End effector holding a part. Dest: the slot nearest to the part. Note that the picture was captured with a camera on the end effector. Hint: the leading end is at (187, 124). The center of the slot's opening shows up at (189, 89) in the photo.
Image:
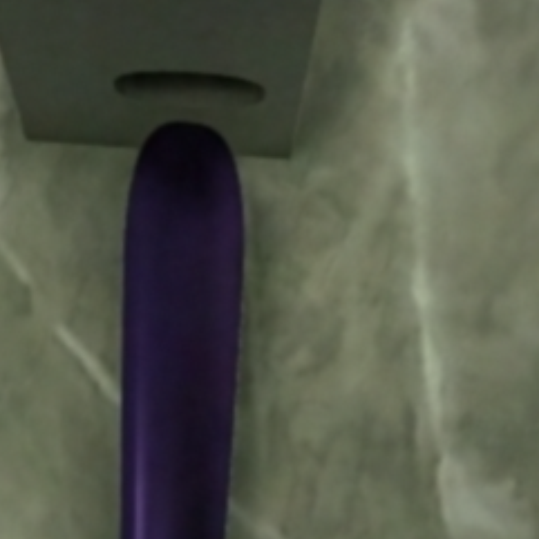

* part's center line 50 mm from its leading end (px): (172, 470)
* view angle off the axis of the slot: 61 degrees
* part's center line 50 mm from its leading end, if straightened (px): (168, 472)
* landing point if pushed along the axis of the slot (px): (190, 72)
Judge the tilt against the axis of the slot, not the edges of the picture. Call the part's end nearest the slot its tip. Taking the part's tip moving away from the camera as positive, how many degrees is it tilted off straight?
2°
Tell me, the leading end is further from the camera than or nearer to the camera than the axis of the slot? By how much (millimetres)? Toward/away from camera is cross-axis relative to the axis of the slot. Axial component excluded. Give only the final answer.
nearer, 4.5 mm
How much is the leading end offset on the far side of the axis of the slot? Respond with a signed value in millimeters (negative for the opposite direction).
-4.5
